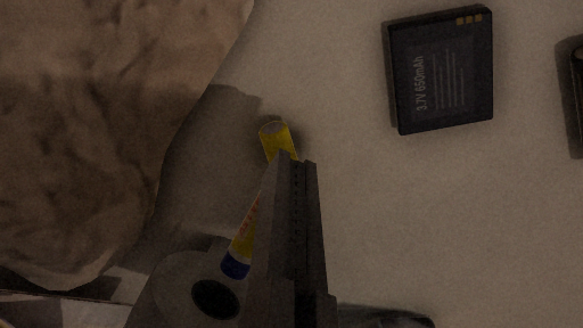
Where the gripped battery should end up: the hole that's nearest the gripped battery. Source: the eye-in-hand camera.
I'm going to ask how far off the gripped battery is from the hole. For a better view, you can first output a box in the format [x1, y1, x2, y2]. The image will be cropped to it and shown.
[150, 188, 290, 328]
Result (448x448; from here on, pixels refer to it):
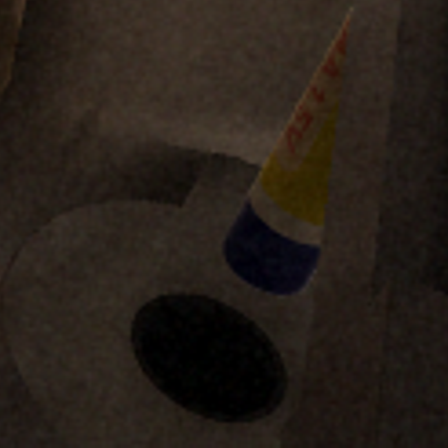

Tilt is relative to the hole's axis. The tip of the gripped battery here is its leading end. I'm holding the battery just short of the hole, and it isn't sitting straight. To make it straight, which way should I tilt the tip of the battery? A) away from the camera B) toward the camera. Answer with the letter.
A

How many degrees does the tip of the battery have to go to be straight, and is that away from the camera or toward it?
5°, away from the camera

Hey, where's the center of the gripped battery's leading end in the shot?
x=256, y=276

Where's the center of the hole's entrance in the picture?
x=209, y=356

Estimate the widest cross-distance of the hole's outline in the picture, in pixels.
149 px

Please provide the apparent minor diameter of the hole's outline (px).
97 px

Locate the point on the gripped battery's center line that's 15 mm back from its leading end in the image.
x=319, y=167

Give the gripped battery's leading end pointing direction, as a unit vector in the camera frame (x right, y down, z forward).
[-0.46, 0.81, 0.36]

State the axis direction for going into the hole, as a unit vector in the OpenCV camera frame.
[-0.46, 0.76, 0.45]

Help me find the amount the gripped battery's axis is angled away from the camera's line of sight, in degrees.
58°

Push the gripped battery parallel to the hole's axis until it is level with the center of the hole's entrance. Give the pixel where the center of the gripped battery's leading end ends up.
x=214, y=345
